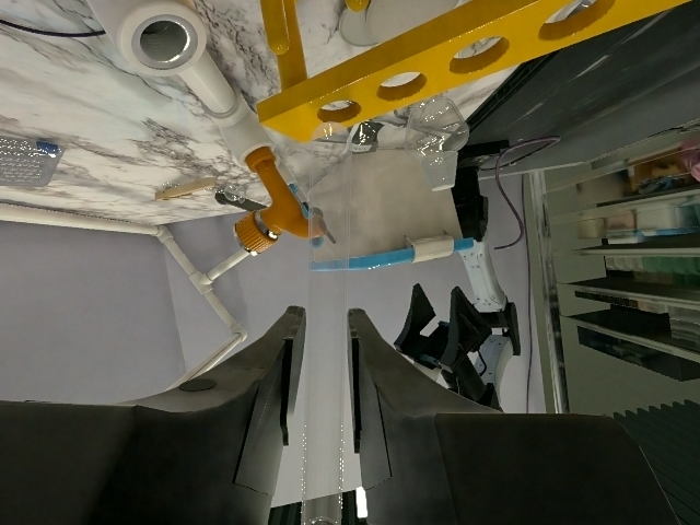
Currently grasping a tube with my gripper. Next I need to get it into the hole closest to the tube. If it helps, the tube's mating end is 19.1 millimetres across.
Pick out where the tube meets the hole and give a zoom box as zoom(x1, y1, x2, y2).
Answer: zoom(200, 30, 410, 240)
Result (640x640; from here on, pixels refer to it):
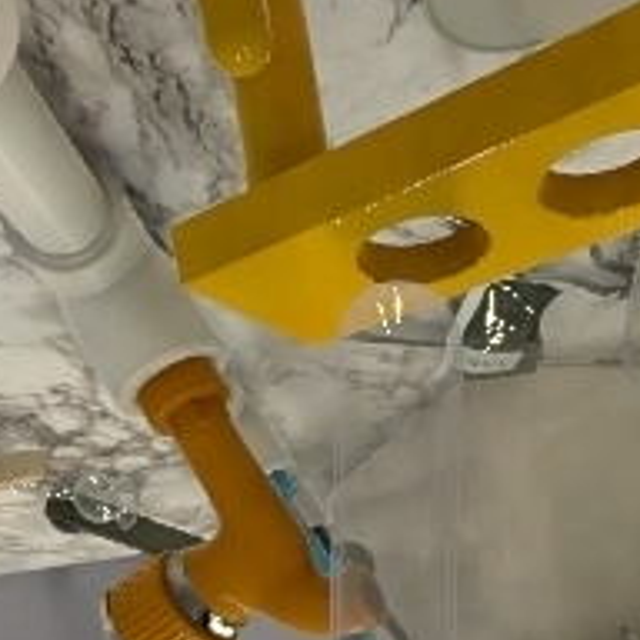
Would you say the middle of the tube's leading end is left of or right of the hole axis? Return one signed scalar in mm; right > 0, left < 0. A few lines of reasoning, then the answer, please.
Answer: Leading end at [401, 287], hole at [423, 253]
Gap along the axis ≈ 7.7 mm
Pushed straight in, it lands at [393, 237]
Its miss has a component of 27.2 px left
Scale that way ≈ 6.31 px/mm
Offset = 27.2 / 6.31 = 4.3 mm
Final answer: -4.3
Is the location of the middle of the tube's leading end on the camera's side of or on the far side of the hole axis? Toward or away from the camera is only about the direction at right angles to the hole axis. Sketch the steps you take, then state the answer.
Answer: Leading end at [401, 287], hole at [423, 253]
Gap along the axis ≈ 7.7 mm
Pushed straight in, it lands at [393, 237]
Its miss has a component of 21.1 px towards the camera
Scale that way ≈ 3.01 px/mm
Offset = 21.1 / 3.01 = 7.0 mm
Final answer: camera's side
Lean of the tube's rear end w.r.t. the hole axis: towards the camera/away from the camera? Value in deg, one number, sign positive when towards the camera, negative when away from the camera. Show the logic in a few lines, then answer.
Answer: If it were straight, the tube would be seen about 67° from end-on
It's seen about 67° from end-on
Its rear end leans 67 - 67 = 0°
Final answer: 0
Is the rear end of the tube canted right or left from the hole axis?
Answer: left
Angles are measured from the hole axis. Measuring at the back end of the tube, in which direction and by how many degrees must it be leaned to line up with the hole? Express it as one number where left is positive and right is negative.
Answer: -11°
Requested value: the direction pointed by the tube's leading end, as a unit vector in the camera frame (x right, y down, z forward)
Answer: [0.03, -1.00, -0.03]
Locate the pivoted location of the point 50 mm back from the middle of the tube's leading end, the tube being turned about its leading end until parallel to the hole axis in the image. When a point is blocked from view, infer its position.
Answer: [453, 606]
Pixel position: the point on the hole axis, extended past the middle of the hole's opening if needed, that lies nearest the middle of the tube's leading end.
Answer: [431, 300]
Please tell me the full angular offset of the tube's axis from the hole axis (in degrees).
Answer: 11°
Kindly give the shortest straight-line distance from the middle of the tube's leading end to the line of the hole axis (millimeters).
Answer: 8.2 mm
